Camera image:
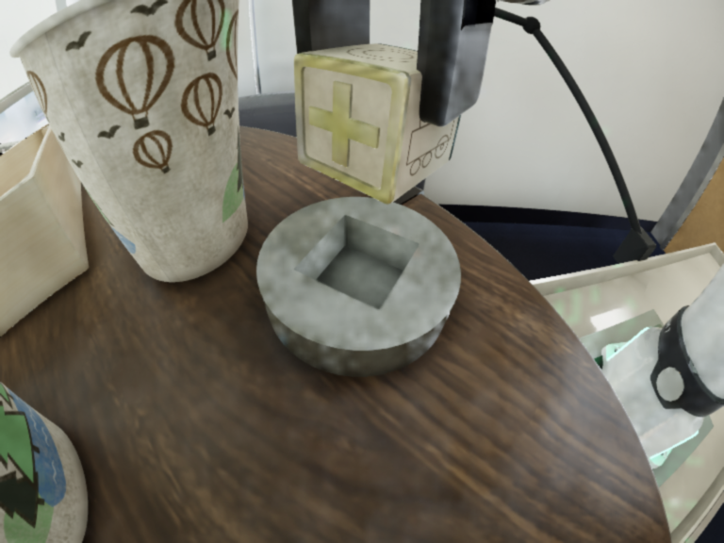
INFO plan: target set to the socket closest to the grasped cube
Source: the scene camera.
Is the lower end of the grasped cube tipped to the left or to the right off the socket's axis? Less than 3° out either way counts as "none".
none
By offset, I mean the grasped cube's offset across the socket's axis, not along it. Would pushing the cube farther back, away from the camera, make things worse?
No
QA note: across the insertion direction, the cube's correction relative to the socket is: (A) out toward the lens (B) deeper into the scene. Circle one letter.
B
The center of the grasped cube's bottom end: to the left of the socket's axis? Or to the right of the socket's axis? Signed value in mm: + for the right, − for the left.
3.3
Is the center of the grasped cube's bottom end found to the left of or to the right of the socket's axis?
Right
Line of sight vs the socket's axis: 44°
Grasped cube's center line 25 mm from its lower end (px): (386, 70)
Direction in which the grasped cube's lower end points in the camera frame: [-0.06, 0.66, 0.75]
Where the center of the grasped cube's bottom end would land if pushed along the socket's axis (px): (368, 258)
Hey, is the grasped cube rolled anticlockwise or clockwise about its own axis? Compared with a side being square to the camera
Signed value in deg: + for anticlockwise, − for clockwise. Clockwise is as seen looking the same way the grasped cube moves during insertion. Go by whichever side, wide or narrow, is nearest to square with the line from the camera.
-34
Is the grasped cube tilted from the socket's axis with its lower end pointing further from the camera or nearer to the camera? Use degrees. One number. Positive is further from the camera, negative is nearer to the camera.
0
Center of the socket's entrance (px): (359, 255)
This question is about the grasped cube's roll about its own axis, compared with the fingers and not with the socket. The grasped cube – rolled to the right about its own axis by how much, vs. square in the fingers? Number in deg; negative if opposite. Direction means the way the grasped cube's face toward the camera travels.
0
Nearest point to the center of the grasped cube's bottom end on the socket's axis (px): (365, 157)
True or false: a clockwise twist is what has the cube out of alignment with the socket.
True
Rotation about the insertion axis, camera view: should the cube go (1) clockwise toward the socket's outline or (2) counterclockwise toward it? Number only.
2
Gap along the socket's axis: 38.4 mm
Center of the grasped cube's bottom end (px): (377, 160)
